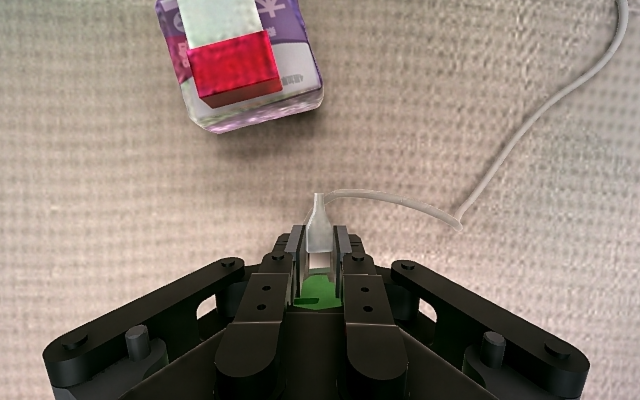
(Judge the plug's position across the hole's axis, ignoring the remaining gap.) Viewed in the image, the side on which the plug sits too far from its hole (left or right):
Right
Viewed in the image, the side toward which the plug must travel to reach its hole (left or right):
Left
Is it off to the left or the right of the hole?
right
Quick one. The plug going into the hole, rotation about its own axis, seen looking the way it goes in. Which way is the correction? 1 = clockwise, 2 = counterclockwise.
1
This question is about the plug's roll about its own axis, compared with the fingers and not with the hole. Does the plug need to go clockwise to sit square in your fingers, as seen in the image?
Yes
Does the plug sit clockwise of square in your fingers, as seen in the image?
No
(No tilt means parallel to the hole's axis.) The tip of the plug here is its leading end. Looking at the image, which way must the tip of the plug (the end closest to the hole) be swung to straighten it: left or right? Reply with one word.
right
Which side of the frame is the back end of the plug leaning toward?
Right
